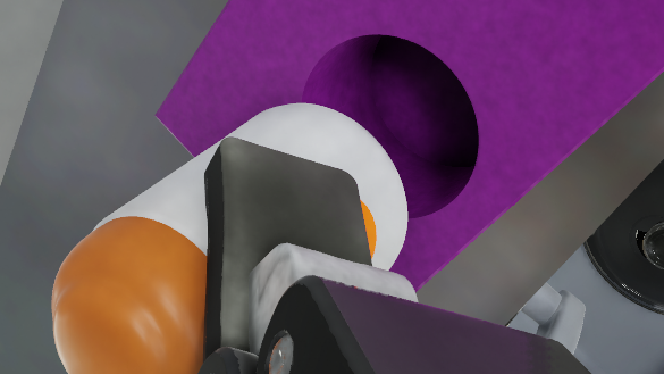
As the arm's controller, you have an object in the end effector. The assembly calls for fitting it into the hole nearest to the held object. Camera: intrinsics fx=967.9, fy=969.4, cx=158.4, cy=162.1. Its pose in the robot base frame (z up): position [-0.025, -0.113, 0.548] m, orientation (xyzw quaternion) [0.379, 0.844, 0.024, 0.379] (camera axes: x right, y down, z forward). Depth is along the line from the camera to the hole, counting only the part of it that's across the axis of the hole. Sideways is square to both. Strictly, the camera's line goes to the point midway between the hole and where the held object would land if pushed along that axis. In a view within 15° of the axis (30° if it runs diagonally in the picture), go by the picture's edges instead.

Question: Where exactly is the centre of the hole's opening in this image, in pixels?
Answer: x=384, y=129
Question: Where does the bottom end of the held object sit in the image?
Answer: x=320, y=193
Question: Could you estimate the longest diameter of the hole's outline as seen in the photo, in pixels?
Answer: 194 px
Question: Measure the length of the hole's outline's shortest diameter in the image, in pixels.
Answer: 166 px
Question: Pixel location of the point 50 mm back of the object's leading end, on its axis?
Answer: x=140, y=325
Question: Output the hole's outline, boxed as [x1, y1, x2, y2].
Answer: [300, 34, 478, 218]
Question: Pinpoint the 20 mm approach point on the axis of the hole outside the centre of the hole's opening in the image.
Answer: x=330, y=164
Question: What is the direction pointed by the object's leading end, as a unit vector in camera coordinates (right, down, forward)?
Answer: [0.61, -0.34, 0.71]
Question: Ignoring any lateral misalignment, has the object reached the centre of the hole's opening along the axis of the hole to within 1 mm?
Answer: No
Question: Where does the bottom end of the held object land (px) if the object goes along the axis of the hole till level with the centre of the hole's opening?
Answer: x=371, y=158
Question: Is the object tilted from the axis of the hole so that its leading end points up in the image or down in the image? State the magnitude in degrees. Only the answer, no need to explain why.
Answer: Up, 1°
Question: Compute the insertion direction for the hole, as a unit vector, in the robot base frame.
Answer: [0.00, 0.00, -1.00]
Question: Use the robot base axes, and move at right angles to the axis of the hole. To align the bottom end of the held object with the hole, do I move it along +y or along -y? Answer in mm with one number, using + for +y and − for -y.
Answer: -1.8
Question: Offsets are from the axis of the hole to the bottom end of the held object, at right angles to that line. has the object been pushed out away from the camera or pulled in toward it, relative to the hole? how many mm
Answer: pushed out away from the camera, 5.9 mm
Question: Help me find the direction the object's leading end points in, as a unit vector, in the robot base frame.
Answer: [0.00, -0.01, -1.00]
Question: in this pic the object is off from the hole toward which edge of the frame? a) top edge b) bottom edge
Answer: b
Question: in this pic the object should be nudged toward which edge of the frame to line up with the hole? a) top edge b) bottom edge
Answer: a
